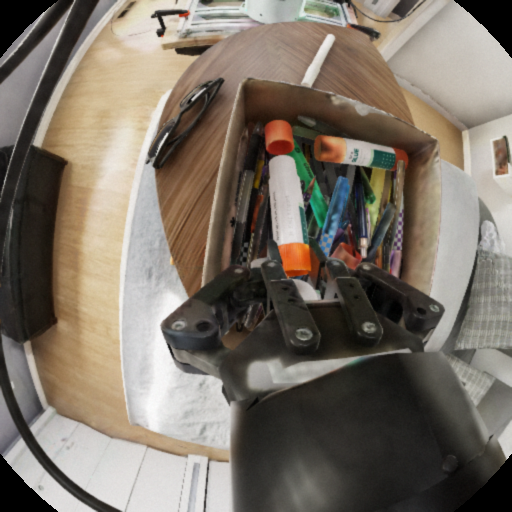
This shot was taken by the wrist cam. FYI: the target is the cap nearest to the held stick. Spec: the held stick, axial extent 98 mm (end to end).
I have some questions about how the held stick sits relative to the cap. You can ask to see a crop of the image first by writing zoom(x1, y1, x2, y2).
zoom(210, 90, 380, 260)
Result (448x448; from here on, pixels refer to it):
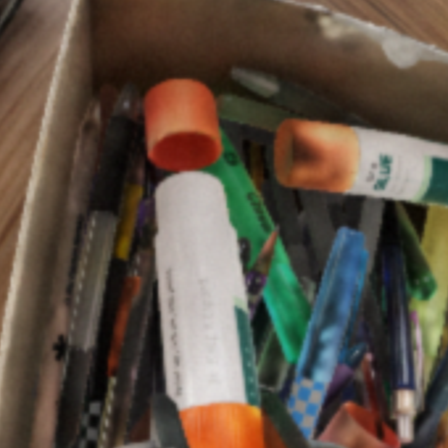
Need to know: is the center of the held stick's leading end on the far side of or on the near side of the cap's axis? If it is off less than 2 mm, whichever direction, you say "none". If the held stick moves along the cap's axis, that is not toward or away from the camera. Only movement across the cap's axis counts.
none
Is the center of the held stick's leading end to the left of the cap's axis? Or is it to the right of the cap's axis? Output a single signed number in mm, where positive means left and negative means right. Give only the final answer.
0.2
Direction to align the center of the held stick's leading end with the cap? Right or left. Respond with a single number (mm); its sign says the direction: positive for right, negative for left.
0.2
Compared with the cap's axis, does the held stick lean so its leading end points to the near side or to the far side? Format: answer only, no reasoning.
far side
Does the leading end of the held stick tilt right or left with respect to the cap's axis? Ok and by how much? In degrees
left, 1.1°
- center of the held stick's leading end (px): (189, 193)
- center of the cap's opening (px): (185, 152)
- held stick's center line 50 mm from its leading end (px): (205, 323)
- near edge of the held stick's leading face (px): (186, 171)
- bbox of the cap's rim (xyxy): [150, 132, 219, 170]
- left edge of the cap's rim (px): (150, 155)
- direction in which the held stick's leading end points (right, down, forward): [-0.04, -0.96, 0.28]
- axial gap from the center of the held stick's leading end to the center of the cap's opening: 17.9 mm
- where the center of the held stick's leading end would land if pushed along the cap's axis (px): (184, 151)
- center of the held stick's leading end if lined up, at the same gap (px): (190, 194)
